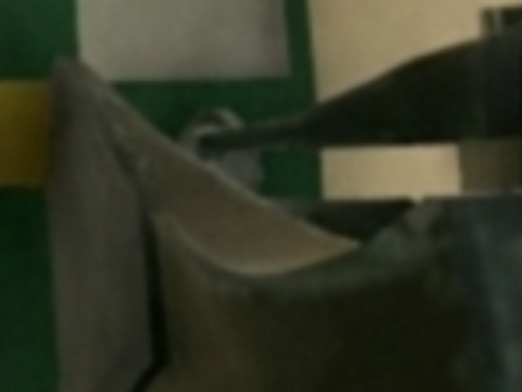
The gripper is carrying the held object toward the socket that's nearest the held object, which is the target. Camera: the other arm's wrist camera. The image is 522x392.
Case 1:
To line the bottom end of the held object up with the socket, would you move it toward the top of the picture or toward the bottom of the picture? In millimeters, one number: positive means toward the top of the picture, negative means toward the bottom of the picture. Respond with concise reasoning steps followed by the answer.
Leading end at [214, 165], socket at [218, 153]
Gap along the axis ≈ 11.6 mm
Pushed straight in, it lands at [197, 166]
Its miss has a component of 11.4 px toward the bottom of the picture
Scale that way ≈ 2.96 px/mm
Offset = 11.4 / 2.96 = 3.9 mm
Final answer: 3.9
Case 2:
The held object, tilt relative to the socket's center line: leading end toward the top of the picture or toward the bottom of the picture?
up
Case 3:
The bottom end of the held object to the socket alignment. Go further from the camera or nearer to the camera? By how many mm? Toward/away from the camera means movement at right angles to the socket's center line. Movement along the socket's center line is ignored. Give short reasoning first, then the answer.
Leading end at [214, 165], socket at [218, 153]
Gap along the axis ≈ 11.6 mm
Pushed straight in, it lands at [197, 166]
Its miss has a component of 22.2 px nearer to the camera
Scale that way ≈ 2.56 px/mm
Offset = 22.2 / 2.56 = 8.7 mm
Final answer: 8.7 mm further
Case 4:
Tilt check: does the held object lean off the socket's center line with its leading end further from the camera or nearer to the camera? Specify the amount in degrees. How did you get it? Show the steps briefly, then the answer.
If it were straight, the held object would be seen about 31° from end-on
It's seen about 14° from end-on
Its tail end leans 31 - 14 = 17° nearer to the camera, so its leading end points further from the camera
Final answer: 17° further
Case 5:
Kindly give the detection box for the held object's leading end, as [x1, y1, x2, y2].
[175, 125, 253, 204]
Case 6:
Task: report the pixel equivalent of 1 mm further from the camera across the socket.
2.5
